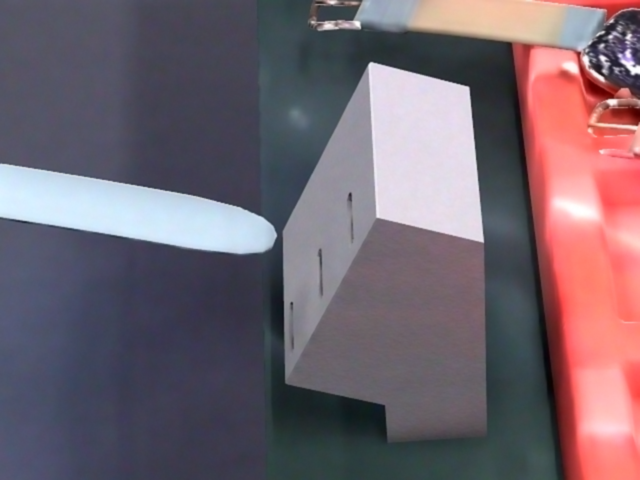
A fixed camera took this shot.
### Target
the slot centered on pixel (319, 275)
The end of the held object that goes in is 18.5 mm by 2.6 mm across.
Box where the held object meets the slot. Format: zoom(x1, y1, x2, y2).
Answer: zoom(100, 90, 380, 370)
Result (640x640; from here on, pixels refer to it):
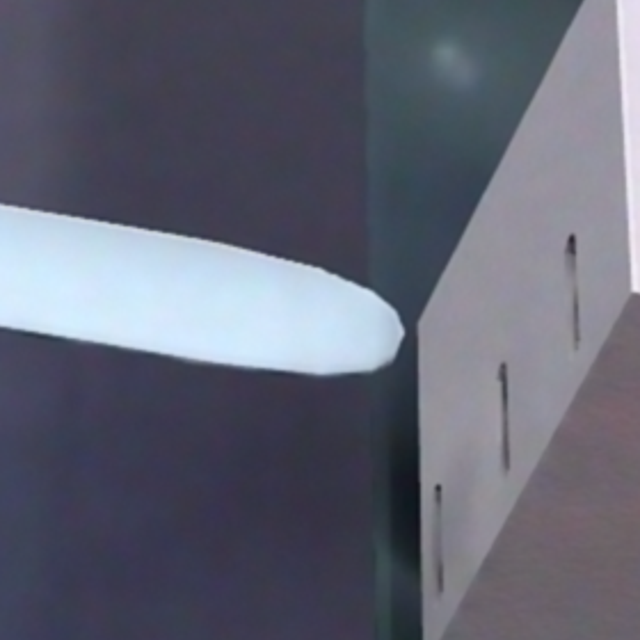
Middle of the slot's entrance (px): [502, 424]
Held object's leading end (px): [401, 338]
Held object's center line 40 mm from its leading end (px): [86, 284]
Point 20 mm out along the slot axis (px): [348, 390]
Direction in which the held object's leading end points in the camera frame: [0.96, 0.17, 0.22]
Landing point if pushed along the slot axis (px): [500, 360]

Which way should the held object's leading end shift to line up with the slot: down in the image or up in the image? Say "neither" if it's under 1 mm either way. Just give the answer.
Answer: Down

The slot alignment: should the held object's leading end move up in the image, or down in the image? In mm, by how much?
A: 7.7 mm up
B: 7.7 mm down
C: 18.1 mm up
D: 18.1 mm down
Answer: B

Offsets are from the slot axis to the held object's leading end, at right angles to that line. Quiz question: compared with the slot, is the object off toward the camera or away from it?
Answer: Away from it

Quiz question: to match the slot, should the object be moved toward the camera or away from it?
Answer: Toward it

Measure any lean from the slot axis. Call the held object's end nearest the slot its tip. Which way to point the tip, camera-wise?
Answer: Away from the camera.

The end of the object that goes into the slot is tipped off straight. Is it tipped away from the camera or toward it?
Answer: toward
